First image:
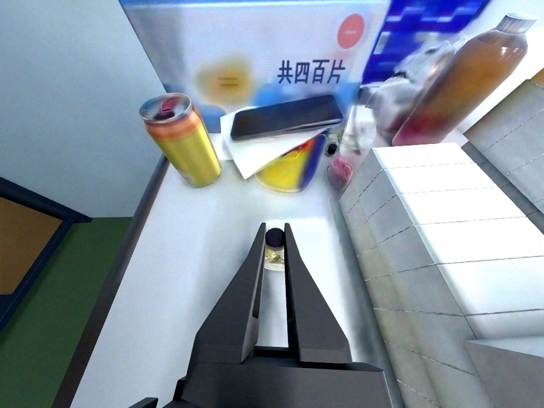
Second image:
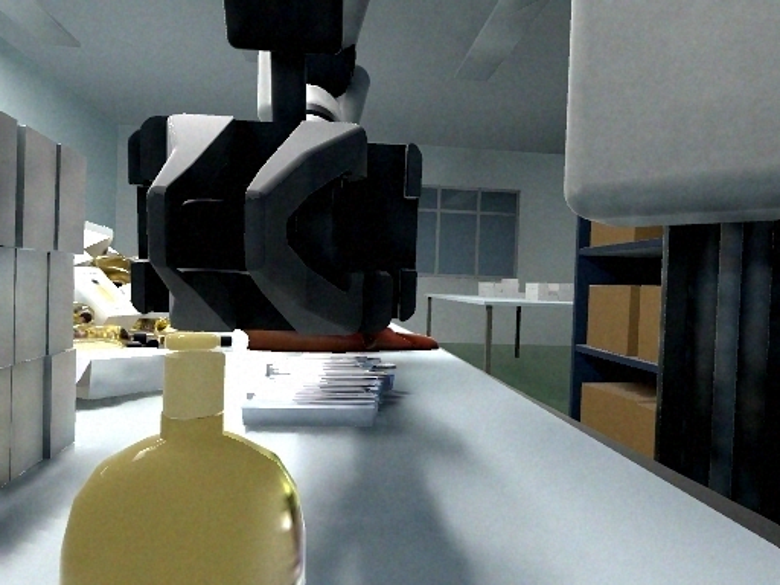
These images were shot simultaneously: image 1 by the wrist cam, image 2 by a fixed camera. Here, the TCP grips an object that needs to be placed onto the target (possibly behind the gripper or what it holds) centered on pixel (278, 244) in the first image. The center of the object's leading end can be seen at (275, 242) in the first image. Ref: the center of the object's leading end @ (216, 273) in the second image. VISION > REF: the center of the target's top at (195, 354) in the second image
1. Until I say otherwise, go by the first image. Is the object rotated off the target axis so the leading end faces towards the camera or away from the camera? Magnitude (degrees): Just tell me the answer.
2 degrees away
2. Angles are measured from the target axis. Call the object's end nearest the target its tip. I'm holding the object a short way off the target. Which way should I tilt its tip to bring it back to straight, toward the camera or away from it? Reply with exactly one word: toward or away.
toward
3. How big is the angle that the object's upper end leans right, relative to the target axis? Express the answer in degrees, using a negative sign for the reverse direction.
0
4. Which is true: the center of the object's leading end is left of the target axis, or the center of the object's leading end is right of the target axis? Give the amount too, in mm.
2.9 mm left
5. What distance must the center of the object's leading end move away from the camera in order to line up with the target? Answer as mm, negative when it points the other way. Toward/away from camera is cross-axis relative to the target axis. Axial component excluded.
2.9
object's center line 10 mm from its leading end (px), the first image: (275, 238)
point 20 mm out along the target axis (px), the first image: (279, 237)
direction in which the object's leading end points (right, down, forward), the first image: [0.02, 0.47, 0.88]
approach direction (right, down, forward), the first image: [0.02, 0.51, 0.86]
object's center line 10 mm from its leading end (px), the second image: (218, 225)
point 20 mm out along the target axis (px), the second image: (198, 254)
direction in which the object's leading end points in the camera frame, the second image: [-0.03, 1.00, -0.03]
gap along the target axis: 16.4 mm
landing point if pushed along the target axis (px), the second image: (213, 353)
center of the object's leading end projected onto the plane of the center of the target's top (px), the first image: (275, 247)
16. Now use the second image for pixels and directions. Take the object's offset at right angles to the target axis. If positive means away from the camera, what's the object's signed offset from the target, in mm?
+2.0 mm
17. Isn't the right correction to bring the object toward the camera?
Yes
